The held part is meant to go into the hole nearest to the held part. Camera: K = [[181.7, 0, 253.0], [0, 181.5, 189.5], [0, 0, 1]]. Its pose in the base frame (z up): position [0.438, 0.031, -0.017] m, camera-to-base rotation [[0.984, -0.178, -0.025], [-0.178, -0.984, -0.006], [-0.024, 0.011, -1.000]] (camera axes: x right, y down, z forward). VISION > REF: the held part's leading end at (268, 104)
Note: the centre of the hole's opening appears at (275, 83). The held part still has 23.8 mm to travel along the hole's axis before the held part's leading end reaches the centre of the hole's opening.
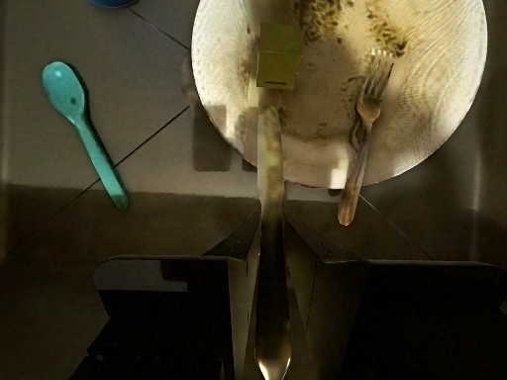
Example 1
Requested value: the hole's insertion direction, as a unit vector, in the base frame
[0.18, 0.89, -0.42]
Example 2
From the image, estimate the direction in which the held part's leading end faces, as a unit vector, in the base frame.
[0.18, 0.89, -0.42]
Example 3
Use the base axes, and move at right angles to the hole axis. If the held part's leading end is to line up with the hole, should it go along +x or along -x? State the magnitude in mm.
6.3 mm +x
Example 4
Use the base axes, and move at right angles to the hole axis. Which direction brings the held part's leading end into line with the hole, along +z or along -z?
+z
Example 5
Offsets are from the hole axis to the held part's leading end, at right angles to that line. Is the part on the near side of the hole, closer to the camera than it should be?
No
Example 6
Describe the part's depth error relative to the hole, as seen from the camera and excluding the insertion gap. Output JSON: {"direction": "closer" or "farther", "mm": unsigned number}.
{"direction": "farther", "mm": 1.5}
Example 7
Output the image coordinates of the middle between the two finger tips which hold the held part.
(268, 220)
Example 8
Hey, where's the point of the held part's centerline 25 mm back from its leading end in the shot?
(268, 128)
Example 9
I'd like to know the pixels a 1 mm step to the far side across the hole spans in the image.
1.1
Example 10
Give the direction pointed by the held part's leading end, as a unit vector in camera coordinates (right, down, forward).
[0.03, -0.91, 0.41]
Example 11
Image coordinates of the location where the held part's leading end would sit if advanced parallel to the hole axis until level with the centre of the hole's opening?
(268, 85)
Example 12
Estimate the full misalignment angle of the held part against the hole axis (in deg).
0
